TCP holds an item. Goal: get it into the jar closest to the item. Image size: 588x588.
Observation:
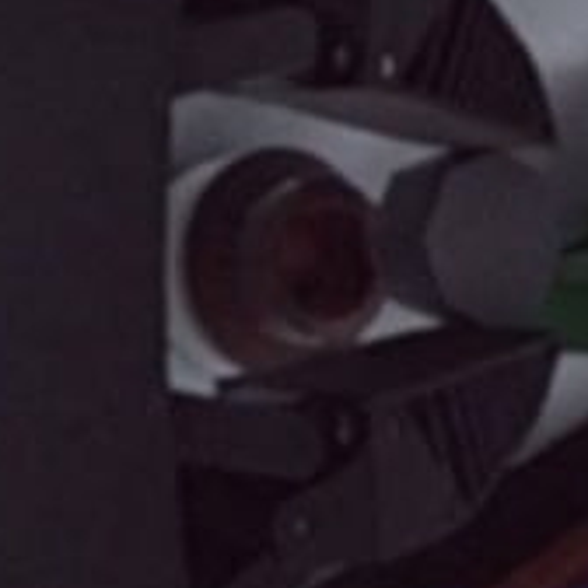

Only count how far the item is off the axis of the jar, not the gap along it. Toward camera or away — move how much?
5.1 mm toward the camera.

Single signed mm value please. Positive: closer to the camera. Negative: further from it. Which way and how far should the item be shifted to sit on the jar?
5.1

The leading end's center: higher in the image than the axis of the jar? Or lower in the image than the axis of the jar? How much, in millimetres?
higher, 2.5 mm

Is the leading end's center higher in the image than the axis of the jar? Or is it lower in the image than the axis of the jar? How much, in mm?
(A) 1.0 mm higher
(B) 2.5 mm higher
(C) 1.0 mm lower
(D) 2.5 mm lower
B
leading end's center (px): [406, 237]
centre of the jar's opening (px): [329, 258]
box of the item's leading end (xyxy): [364, 185, 446, 289]
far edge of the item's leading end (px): [446, 233]
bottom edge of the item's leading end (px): [410, 289]
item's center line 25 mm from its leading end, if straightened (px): [484, 228]
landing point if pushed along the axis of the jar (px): [348, 244]
